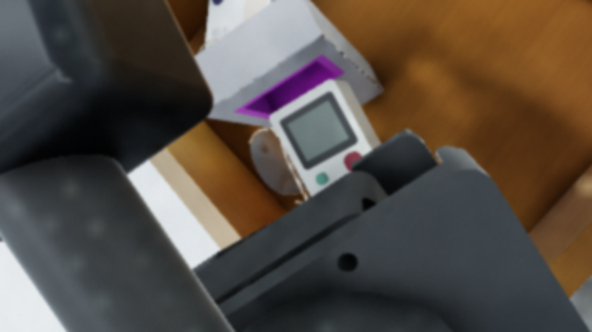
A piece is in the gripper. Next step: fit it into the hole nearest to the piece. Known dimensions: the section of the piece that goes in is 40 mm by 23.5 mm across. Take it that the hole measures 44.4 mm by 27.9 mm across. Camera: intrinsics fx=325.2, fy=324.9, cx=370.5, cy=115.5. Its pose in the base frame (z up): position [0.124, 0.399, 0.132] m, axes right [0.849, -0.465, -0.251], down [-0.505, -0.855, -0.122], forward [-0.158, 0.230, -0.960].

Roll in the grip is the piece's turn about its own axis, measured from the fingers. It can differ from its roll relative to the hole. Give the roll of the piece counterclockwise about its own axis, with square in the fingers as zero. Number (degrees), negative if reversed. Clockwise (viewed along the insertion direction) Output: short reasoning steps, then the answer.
Across its leading end, its midline runs from (279, 114) to (338, 78)
Square in the fingers, that would run from (277, 114) to (339, 78)
So it's rolled about 6° counterclockwise
Final answer: 6

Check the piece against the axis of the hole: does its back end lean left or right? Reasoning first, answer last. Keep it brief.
Leading end at (308, 96)
30 mm back along its center line: (335, 146)
If it were straight, that would be at (333, 146)
The difference has a component of 2.2 px right
At about 1.94 px/mm, that's 2.2 / 1.94 = 1.1 mm
Its back end leans asin(1.1 / 30) = 2° that way, so its leading end points left
Final answer: right

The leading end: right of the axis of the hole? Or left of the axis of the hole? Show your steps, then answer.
Leading end at (308, 96), hole at (293, 90)
Gap along the axis ≈ 5.9 mm
Pushed straight in, it lands at (303, 87)
Its miss has a component of 10.8 px right
Scale that way ≈ 1.91 px/mm
Offset = 10.8 / 1.91 = 5.7 mm
Final answer: right

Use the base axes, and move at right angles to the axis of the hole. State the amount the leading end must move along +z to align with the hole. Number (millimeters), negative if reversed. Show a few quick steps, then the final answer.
Move right ≈ -5.7 mm, along [0.95, 0.00, -0.32]
Move farther from the camera ≈ -2.1 mm, along [-0.32, 0.00, -0.95]
z: -5.7 × -0.32 + -2.1 × -0.95 = 3.8 mm
Final answer: 3.8

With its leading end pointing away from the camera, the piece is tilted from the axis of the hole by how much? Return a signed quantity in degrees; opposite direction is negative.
-11

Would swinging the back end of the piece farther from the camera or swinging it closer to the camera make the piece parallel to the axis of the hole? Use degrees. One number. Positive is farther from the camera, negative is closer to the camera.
-11

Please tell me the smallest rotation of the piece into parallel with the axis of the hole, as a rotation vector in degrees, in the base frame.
[-11, 0, 2]

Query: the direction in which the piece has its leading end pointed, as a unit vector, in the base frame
[0.03, 0.98, 0.20]

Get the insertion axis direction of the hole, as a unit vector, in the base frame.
[0.00, 1.00, 0.00]

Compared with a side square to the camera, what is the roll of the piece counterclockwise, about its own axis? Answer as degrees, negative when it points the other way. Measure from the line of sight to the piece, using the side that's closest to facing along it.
20
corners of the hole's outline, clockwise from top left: (243, 108), (316, 60), (337, 75), (273, 115)
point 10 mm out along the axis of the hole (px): (301, 106)
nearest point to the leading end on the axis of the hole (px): (297, 100)
